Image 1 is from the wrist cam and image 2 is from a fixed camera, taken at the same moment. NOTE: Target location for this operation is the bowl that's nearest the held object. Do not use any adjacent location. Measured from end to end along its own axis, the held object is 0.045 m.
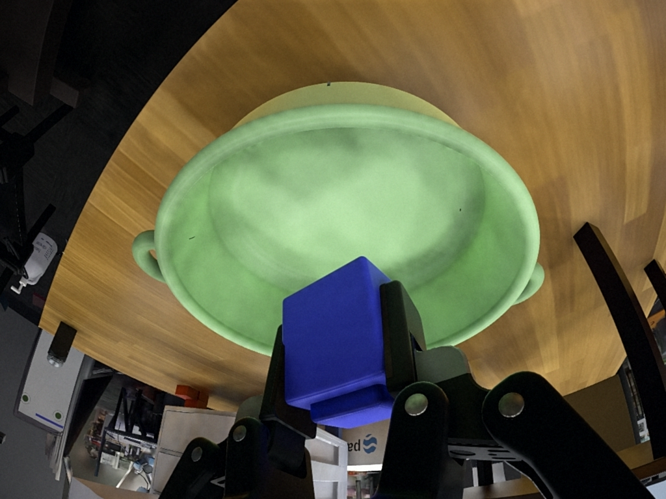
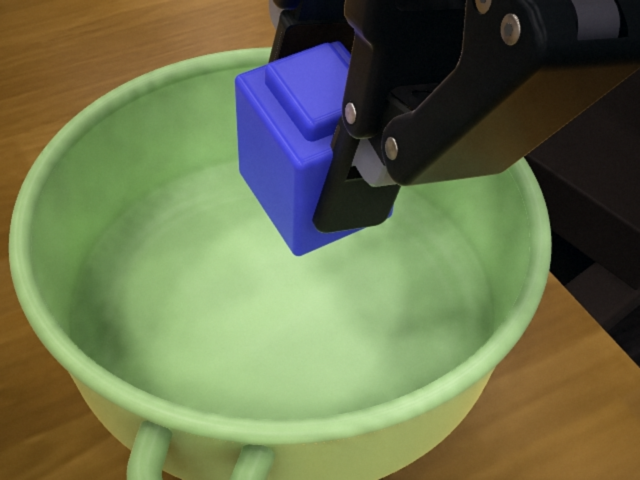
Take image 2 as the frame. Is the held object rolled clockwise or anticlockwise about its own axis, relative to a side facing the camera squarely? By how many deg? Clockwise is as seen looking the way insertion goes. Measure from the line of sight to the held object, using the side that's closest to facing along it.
anticlockwise, 31°
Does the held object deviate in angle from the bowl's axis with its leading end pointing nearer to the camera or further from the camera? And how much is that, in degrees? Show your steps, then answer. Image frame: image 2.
If it were straight, the held object would be seen about 45° from end-on
It's seen about 39° from end-on
Its back end leans 45 - 39 = 6° nearer to the camera, so its leading end points further from the camera
Final answer: further, 6°
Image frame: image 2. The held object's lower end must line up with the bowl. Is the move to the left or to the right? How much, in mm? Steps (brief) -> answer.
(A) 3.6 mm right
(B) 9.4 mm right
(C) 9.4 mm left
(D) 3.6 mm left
Leading end at (314, 194), bowl at (282, 202)
Gap along the axis ≈ 4.4 mm
Pushed straight in, it lands at (314, 205)
Its miss has a component of 32.1 px to the right
Scale that way ≈ 3.43 px/mm
Offset = 32.1 / 3.43 = 9.4 mm
Final answer: C
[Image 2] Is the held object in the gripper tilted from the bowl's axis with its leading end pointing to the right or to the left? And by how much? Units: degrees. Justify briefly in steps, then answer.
Leading end at (314, 194)
30 mm back along its center line: (318, 123)
If it were straight, that would be at (316, 114)
The difference has a component of 1.2 px to the right
At about 3.79 px/mm, that's 1.2 / 3.79 = 0.3 mm
Its back end leans asin(0.3 / 30) = 1° that way, so its leading end points to the left
Final answer: left, 1°
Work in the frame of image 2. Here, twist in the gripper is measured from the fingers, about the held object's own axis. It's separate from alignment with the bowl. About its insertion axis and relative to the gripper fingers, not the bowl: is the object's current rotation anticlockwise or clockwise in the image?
anticlockwise
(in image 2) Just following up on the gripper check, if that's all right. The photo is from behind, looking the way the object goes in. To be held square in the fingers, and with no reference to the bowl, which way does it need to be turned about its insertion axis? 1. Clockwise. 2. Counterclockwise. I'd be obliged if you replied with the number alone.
1
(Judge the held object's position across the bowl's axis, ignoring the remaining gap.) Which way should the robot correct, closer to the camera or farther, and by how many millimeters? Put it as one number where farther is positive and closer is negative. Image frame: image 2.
+1.0 mm
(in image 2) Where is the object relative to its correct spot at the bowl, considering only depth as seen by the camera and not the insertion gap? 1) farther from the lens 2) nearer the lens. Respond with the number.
2
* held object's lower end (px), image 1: (346, 296)
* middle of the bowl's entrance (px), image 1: (346, 299)
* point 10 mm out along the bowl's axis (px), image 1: (346, 321)
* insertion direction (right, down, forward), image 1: [0.03, -0.75, 0.67]
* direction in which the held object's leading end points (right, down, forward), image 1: [-0.09, -0.72, 0.68]
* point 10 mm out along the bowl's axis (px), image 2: (282, 178)
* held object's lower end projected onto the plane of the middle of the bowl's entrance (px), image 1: (346, 286)
